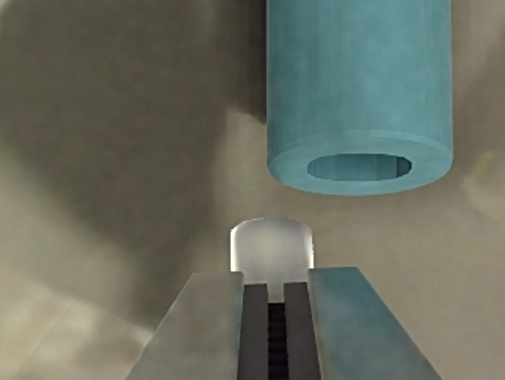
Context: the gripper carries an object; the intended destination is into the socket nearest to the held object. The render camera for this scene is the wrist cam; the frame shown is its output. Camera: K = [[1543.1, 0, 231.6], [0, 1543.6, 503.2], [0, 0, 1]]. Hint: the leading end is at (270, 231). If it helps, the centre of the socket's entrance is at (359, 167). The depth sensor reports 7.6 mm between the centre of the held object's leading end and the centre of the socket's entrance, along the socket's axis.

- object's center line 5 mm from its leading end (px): (272, 277)
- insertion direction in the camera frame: [0.00, -0.99, 0.11]
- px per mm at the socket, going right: 10.1
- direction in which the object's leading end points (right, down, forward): [-0.03, -0.94, 0.35]
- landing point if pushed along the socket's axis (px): (270, 154)
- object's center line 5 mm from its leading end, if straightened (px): (271, 282)
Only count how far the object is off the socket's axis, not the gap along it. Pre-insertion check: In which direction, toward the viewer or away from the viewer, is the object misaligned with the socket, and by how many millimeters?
Toward the viewer, 4.5 mm
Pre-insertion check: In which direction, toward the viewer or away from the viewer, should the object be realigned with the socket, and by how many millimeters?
Away from the viewer, 4.5 mm
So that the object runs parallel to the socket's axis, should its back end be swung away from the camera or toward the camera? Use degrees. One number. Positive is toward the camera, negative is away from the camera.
-14
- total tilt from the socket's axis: 14°
